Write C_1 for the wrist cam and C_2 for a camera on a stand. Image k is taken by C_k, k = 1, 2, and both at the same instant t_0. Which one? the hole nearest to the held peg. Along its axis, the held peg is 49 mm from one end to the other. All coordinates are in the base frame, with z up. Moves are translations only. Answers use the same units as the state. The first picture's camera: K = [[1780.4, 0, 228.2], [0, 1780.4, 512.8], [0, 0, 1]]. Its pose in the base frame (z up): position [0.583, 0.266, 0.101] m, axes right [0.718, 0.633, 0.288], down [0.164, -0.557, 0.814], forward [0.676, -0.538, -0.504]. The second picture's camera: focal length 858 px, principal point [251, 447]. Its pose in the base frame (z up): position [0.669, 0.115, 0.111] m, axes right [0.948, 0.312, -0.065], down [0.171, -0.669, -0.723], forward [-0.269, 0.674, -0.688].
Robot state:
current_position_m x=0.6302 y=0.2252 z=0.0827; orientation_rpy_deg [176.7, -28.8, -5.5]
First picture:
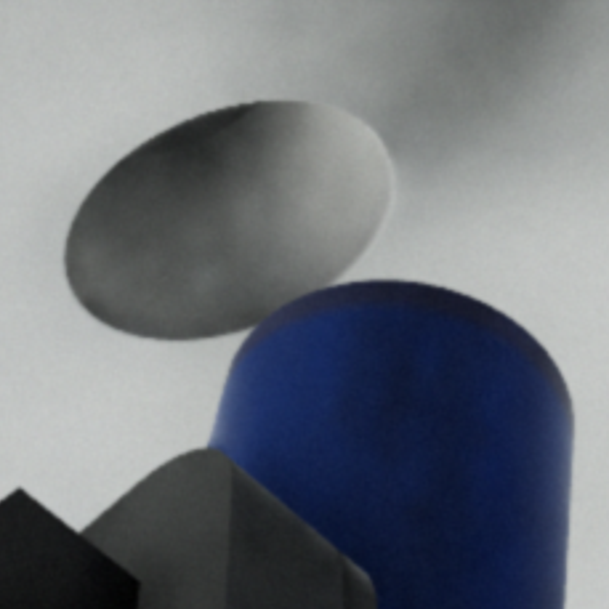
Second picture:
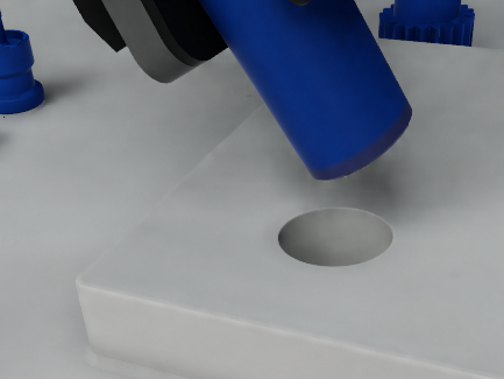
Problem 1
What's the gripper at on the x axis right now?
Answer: 0.6302 m

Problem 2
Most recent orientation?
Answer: [176.7, -28.8, -5.5]
